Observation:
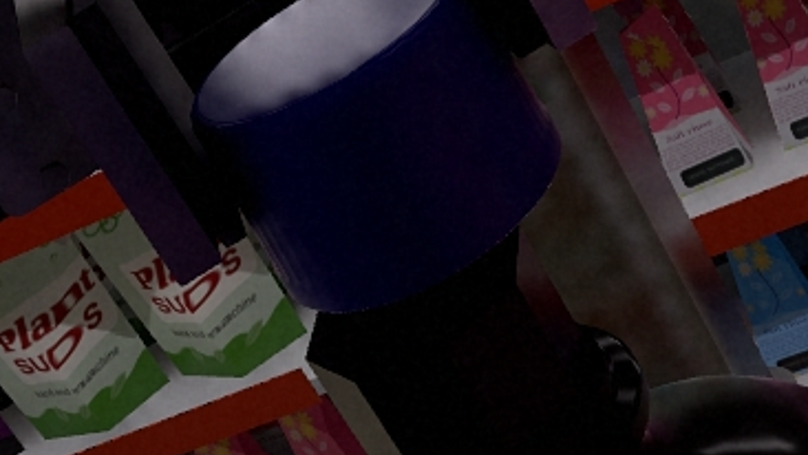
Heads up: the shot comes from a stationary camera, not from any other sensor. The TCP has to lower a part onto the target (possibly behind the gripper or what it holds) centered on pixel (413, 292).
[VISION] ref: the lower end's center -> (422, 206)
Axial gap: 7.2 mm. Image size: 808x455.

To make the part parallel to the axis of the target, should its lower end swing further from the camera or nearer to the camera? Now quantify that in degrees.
further, 0.8°
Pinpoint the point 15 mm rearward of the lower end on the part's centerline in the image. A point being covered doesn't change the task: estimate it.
(341, 73)
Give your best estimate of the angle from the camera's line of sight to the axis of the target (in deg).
61.0°
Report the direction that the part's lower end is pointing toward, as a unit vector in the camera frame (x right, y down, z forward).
[0.46, 0.82, 0.34]
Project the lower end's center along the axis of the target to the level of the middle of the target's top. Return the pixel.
(457, 266)
